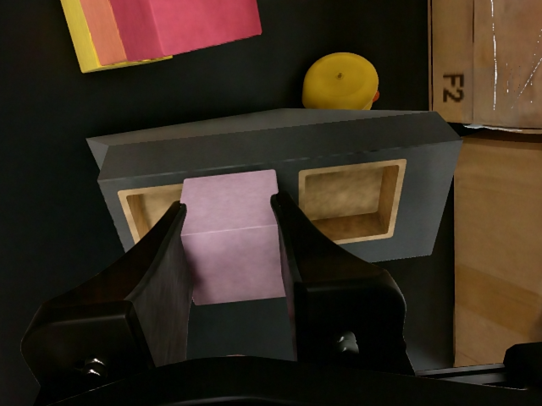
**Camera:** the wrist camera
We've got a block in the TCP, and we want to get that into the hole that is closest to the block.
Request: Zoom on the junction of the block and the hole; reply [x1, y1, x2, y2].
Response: [110, 50, 420, 360]
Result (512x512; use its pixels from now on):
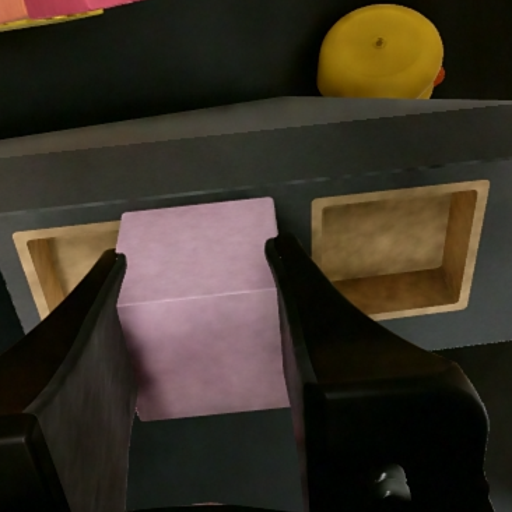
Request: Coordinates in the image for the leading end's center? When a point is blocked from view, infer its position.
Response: [207, 262]
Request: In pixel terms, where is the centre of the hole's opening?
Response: [122, 291]
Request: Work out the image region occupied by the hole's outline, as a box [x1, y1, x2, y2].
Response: [23, 221, 207, 352]
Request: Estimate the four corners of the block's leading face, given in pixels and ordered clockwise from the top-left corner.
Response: [120, 211], [272, 194], [283, 307], [148, 322]
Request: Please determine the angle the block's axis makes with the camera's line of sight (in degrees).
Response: 38 degrees
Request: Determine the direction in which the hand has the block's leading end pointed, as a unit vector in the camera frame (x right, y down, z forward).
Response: [-0.07, -0.60, 0.80]
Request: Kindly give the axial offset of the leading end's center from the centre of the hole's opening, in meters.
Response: 0.0021 m
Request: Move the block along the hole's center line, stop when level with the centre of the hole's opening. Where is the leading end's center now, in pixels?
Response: [206, 257]
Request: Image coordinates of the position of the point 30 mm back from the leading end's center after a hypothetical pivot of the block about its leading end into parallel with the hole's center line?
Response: [214, 353]
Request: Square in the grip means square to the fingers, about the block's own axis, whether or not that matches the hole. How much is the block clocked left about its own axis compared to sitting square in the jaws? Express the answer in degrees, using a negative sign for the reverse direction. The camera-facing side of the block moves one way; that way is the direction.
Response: +1
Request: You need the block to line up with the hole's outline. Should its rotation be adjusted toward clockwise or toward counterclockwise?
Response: It should be adjusted toward clockwise.
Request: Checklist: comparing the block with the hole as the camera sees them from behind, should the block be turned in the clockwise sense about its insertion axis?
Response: Yes
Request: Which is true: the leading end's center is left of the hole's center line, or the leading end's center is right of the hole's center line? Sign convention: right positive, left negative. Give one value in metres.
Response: +0.0208
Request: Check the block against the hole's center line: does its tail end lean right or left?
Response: left
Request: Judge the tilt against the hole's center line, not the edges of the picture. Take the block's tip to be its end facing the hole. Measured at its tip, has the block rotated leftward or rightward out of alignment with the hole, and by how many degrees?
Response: Rightward, 3°
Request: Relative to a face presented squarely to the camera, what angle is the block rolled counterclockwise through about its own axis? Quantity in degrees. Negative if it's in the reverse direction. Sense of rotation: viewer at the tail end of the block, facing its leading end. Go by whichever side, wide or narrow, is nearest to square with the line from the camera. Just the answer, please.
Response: +8
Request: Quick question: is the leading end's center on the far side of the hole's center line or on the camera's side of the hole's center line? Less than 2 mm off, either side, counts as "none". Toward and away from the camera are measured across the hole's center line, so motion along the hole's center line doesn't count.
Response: camera's side
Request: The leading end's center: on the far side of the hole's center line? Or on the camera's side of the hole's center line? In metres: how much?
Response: camera's side, 0.0108 m
